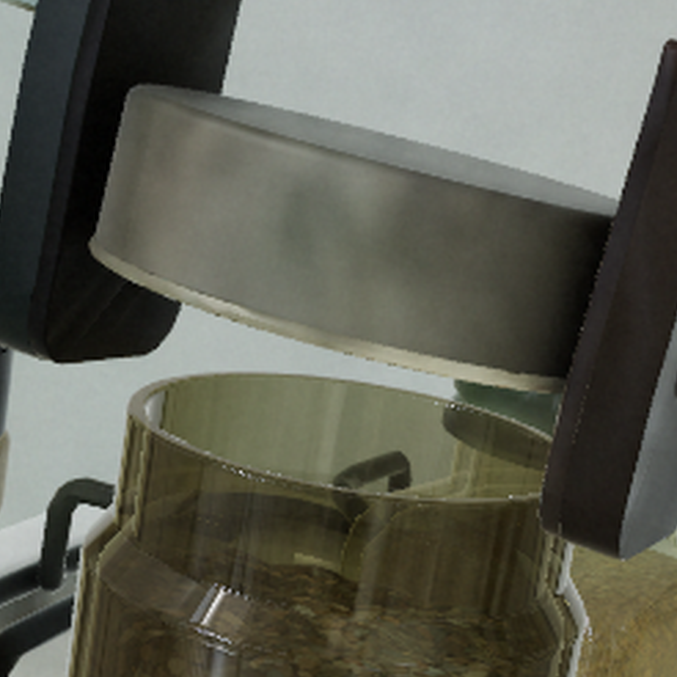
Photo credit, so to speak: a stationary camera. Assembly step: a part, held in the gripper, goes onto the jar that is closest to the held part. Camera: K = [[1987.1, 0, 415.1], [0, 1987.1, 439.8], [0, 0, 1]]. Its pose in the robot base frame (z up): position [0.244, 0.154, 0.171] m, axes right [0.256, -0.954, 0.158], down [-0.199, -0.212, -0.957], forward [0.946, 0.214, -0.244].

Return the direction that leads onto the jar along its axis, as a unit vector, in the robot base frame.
[0.00, 0.00, -1.00]

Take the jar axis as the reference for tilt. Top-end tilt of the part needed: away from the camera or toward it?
The top end needs tilting 3° toward the camera.

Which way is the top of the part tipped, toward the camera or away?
away

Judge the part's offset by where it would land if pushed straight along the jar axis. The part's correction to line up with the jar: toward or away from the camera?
Away

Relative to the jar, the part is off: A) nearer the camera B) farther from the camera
A

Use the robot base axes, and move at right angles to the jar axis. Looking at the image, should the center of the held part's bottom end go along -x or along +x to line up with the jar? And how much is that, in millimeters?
4.2 mm +x

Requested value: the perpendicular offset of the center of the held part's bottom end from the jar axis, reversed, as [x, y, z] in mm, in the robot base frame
[4.2, 0.0, 0.0]

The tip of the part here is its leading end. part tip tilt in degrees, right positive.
-5
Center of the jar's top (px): (359, 431)
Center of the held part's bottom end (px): (363, 314)
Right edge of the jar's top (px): (589, 467)
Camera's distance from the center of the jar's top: 16.8 cm

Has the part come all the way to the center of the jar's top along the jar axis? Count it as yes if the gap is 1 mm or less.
No
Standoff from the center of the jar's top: 10.7 mm
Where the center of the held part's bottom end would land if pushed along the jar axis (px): (344, 440)
